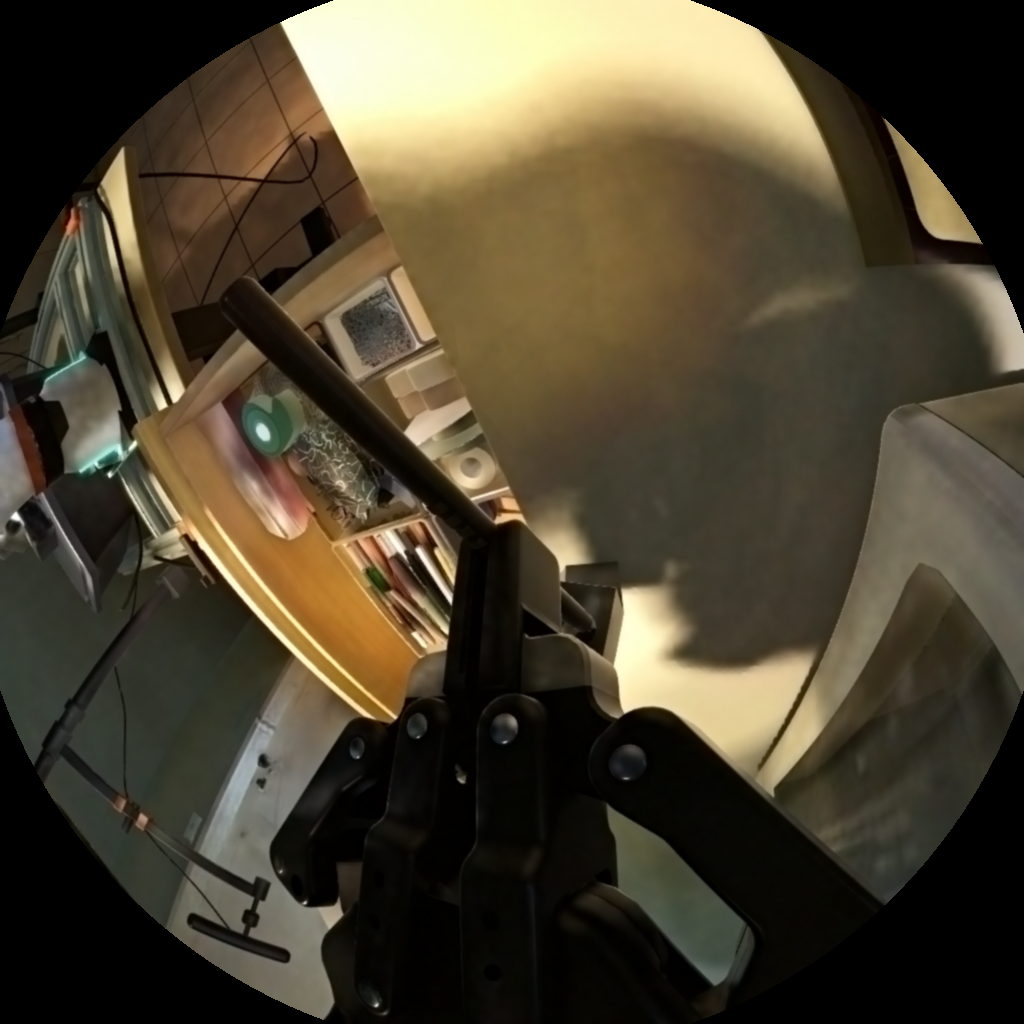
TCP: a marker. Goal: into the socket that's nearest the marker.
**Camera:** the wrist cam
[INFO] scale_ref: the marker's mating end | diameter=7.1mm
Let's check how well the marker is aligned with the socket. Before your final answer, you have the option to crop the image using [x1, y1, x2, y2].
[550, 560, 660, 670]
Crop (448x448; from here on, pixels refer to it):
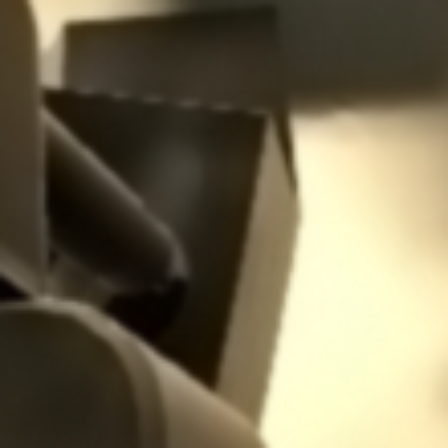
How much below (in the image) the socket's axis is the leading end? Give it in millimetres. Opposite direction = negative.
1.1
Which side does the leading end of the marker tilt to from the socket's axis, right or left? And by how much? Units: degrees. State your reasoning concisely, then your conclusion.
Leading end at (166,283)
20 mm back along its center line: (63,193)
If it were straight, that would be at (121,220)
The difference has a component of 58.1 px left
At about 13.79 px/mm, that's 58.1 / 13.79 = 4.2 mm
Its rear end leans asin(4.2 / 20) = 12° that way, so its leading end points right
Final answer: 12 degrees right
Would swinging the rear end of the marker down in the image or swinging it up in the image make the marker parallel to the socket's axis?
Down
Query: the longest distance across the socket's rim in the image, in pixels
143
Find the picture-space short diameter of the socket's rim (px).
133
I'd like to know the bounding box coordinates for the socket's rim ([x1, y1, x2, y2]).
[47, 217, 186, 354]
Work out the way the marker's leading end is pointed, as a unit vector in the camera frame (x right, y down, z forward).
[0.53, 0.57, 0.63]
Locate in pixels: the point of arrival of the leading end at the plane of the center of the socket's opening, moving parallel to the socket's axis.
(171,291)
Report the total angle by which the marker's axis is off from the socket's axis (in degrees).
15
